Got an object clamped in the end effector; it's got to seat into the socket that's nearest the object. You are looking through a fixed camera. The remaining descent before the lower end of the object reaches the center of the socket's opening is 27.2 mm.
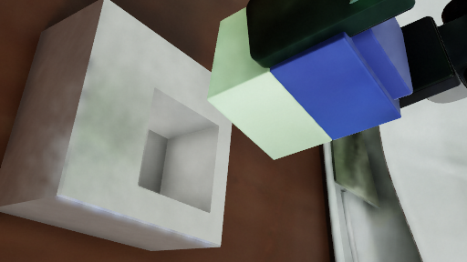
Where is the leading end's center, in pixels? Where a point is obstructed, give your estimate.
(246, 90)
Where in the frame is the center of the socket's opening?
(183, 152)
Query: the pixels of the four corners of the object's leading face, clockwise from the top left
(219, 20), (277, 83), (273, 160), (205, 100)
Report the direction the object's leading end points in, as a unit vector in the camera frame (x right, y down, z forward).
[-0.79, 0.31, 0.53]
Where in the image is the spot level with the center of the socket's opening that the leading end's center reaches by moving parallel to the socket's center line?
(180, 110)
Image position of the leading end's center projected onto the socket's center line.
(250, 137)
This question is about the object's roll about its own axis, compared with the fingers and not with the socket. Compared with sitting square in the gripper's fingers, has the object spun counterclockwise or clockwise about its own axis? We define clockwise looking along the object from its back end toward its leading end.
Clockwise
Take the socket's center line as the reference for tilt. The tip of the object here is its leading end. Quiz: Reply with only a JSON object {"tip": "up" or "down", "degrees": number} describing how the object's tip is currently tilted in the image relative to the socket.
{"tip": "down", "degrees": 6.5}
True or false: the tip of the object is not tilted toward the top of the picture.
True
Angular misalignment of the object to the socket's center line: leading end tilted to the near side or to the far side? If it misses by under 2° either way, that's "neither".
Near side
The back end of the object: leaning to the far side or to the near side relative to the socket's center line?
Far side
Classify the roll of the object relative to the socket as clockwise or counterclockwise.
Clockwise
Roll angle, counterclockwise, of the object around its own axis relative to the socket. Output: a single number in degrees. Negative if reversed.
-11.2
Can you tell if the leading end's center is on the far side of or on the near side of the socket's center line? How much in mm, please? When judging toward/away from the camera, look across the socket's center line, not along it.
Far side, 4 mm
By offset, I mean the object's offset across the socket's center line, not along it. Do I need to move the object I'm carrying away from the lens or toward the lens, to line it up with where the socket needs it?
I need to move it toward the lens.
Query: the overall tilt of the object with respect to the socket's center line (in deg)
7.5°
